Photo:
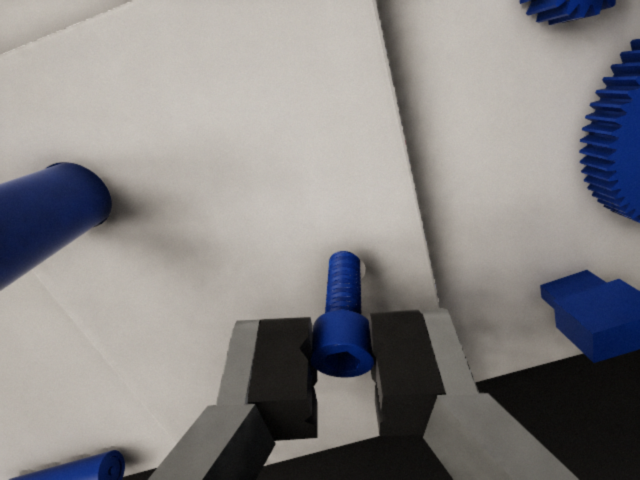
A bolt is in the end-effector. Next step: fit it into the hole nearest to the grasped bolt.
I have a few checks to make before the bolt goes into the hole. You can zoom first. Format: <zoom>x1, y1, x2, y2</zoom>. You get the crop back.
<zoom>220, 190, 430, 400</zoom>
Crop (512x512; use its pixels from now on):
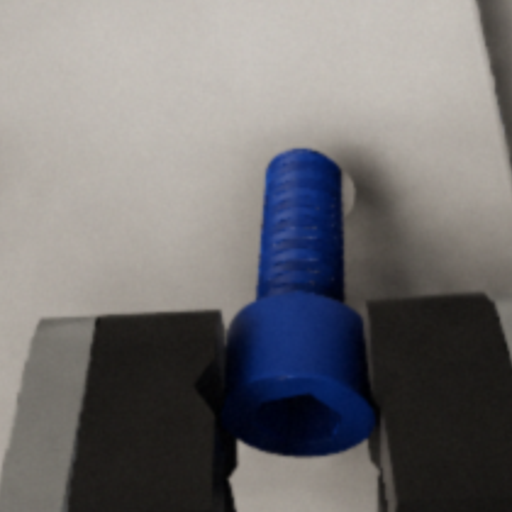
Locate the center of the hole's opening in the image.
(315, 196)
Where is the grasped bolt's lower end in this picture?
(303, 174)
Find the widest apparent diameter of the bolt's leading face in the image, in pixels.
76 px
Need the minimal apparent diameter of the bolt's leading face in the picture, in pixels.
54 px
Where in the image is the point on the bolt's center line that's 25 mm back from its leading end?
(298, 383)
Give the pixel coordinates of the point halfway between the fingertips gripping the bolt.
(293, 330)
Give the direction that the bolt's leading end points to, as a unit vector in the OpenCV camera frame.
[0.07, -0.65, 0.76]
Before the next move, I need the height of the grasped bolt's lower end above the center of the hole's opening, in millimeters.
6.8 mm
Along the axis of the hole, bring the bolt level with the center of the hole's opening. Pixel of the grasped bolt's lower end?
(296, 145)
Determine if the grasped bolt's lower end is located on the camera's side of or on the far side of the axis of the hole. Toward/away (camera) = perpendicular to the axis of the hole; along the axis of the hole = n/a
Camera's side
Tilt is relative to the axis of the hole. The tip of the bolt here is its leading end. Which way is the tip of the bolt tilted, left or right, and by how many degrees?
Right, 11 degrees
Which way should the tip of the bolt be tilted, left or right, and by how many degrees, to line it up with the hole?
Left, 11 degrees
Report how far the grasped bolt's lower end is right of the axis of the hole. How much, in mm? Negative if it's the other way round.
-0.7
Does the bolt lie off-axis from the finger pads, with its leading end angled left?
No
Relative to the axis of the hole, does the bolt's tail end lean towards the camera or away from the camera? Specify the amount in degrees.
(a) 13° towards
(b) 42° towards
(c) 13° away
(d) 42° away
c
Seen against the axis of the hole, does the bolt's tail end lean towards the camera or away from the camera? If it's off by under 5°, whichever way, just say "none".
Away
